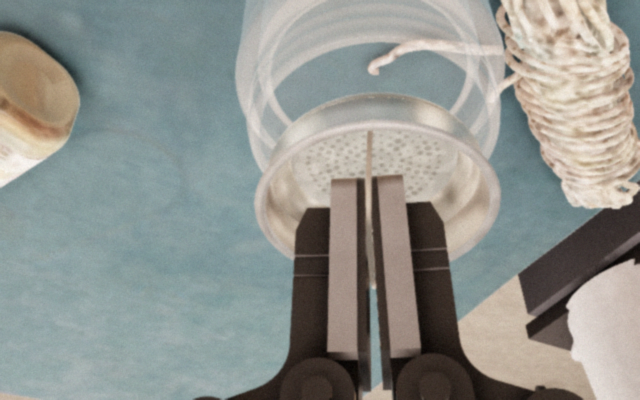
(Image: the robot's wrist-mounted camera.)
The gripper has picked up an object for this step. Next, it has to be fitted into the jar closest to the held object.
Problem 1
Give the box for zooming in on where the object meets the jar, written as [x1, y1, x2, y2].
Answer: [200, 0, 580, 380]
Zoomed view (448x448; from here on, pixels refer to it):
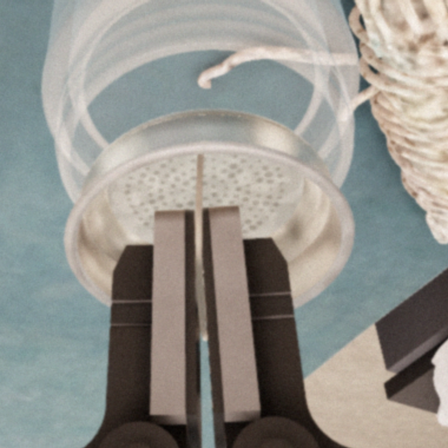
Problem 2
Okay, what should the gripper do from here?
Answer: It's lined up and straight, so slide it straight in.
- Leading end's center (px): (204, 190)
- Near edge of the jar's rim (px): (195, 51)
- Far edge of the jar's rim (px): (211, 253)
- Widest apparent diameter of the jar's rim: 273 px
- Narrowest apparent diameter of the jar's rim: 199 px
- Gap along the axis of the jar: 6.3 mm
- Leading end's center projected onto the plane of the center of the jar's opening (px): (202, 167)
